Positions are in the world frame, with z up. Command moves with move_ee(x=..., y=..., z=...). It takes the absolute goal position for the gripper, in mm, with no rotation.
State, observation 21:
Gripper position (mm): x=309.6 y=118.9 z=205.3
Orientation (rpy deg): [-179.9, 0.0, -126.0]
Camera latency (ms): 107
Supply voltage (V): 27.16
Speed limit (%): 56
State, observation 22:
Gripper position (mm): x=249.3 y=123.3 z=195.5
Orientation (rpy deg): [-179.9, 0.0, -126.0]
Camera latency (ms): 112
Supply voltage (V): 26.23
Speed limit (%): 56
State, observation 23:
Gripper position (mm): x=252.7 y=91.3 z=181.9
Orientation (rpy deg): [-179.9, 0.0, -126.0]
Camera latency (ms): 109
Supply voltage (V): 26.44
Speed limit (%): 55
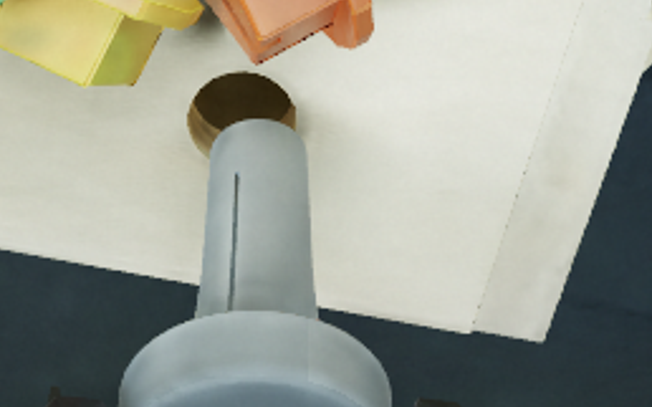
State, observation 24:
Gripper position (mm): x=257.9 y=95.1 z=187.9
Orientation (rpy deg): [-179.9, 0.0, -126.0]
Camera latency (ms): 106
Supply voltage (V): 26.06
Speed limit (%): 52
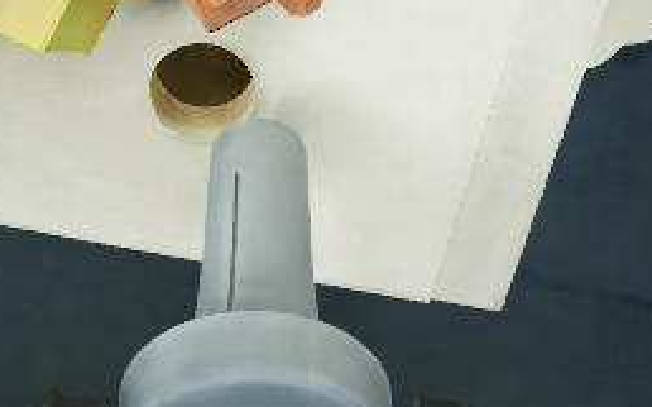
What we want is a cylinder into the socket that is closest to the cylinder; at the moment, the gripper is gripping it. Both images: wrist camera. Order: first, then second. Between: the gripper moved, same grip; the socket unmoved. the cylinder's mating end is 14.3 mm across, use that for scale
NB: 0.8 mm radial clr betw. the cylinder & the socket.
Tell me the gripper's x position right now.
257.9
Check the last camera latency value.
106 ms
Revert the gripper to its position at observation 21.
move_ee(x=309.6, y=118.9, z=205.3)
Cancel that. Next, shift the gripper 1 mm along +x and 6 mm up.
move_ee(x=258.9, y=95.1, z=193.9)
